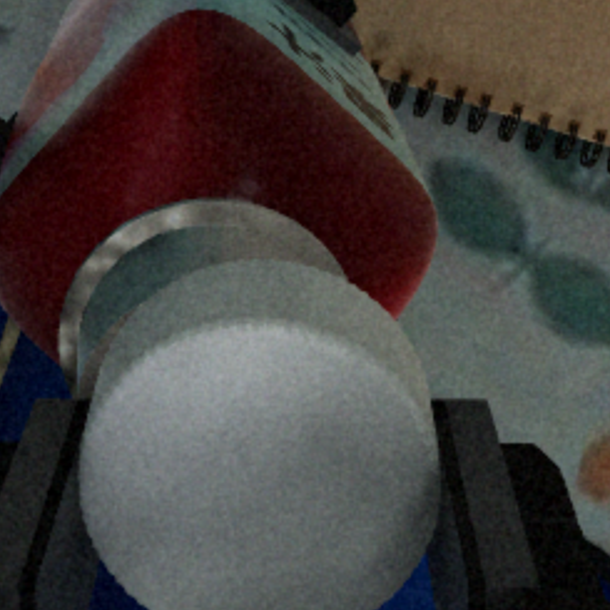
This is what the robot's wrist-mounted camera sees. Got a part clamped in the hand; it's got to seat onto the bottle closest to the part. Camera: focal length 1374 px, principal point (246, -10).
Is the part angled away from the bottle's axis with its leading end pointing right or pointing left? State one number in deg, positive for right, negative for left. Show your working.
Leading end at (261, 414)
10 mm back along its center line: (260, 459)
If it were straight, that would be at (265, 461)
The difference has a component of 5.2 px left
At about 8.74 px/mm, that's 5.2 / 8.74 = 0.6 mm
Its back end leans asin(0.6 / 10) = 3° that way, so its leading end points right
So: +3
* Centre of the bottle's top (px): (211, 408)
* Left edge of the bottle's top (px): (74, 414)
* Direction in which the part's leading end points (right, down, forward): [0.03, -0.21, 0.98]
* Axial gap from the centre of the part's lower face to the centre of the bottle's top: 1.8 mm
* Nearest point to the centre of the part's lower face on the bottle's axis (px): (211, 416)
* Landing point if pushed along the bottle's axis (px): (261, 406)
